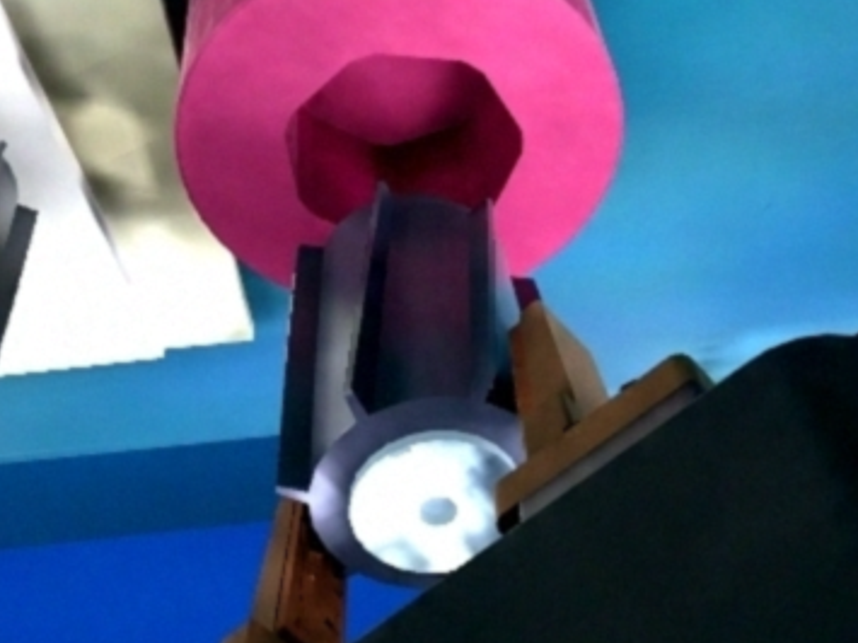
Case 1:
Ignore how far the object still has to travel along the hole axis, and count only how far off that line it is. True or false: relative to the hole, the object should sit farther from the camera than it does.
False
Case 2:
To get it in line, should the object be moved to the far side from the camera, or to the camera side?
To the camera side, 13 mm.
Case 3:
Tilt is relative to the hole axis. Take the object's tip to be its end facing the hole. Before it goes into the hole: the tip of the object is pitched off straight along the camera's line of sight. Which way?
Away from the lens
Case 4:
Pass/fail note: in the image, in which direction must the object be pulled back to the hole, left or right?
Right
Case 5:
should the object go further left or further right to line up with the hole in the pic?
further right
